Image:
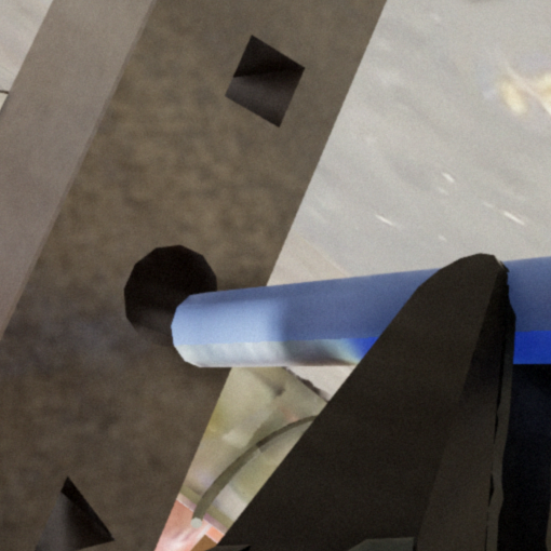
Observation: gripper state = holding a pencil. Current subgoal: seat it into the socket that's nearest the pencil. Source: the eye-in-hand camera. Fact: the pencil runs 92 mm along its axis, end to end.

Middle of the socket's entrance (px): (172, 295)
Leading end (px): (203, 329)
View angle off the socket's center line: 24.4 degrees
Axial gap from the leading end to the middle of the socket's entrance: 8.6 mm
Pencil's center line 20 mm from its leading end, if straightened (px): (291, 359)
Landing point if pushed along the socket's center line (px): (172, 319)

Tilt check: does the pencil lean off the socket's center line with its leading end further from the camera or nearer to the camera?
Nearer

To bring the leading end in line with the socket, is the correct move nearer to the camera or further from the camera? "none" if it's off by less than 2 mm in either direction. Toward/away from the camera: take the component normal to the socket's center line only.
none

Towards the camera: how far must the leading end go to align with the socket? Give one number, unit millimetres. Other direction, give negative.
1.0

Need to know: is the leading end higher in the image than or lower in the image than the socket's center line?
Lower

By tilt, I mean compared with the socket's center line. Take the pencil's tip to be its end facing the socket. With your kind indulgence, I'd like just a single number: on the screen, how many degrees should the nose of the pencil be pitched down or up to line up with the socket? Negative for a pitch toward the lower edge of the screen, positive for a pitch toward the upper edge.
+11.6°

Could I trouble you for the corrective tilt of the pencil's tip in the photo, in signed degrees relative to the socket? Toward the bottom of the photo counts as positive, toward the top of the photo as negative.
-11.6°
